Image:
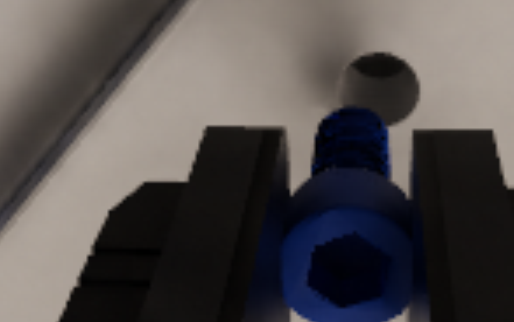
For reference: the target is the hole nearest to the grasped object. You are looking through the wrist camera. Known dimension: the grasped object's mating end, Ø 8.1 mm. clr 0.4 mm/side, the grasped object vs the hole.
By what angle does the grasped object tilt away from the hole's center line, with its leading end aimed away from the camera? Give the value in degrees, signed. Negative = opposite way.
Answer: 3

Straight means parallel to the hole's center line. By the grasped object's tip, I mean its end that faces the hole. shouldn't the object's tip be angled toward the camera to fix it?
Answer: yes

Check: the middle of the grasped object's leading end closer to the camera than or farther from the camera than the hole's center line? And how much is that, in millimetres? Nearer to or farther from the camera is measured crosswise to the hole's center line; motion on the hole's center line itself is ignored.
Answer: 3.4 mm farther

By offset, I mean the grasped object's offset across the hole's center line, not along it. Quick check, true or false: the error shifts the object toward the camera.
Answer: False

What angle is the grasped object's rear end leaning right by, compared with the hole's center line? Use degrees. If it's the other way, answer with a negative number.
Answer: 1

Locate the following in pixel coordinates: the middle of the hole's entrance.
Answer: [378, 90]

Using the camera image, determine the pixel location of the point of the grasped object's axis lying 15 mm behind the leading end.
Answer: [349, 202]

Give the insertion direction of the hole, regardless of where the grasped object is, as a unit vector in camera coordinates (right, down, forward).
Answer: [0.07, -0.44, 0.90]

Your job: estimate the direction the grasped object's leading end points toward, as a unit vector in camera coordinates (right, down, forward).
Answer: [0.05, -0.40, 0.92]

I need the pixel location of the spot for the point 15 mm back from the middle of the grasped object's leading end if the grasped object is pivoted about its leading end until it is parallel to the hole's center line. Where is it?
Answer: [346, 208]

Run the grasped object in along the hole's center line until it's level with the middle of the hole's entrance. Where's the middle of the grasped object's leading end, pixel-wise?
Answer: [353, 116]
